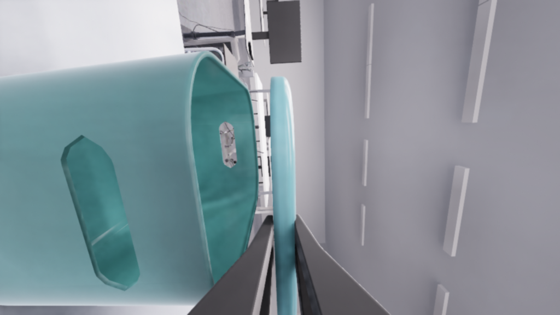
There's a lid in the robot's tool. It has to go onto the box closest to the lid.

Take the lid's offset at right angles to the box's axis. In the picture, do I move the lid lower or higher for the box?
Move it higher in the picture.
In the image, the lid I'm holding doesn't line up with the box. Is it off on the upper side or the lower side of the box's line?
lower
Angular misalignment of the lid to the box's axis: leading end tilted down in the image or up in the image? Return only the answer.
Up
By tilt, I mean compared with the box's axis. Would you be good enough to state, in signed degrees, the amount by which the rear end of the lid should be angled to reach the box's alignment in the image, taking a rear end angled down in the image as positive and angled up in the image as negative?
-2°
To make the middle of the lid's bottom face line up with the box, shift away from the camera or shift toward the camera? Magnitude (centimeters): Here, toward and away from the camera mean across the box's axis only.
Unclear from this view: somewhere between 1.80 cm toward and 0.70 cm away. I'd look again from closer, or from another side.
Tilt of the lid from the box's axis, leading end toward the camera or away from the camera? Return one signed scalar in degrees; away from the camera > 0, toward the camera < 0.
1
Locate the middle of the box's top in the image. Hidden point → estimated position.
(244, 158)
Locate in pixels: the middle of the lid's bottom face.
(277, 172)
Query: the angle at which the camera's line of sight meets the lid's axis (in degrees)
89 deg
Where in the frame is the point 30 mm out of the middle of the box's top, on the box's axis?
(272, 157)
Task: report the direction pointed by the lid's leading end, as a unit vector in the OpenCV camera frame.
[-1.00, 0.03, 0.00]
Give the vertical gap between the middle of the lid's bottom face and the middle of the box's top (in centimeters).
3.45 cm
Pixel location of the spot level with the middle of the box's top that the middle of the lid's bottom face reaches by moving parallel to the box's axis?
(247, 174)
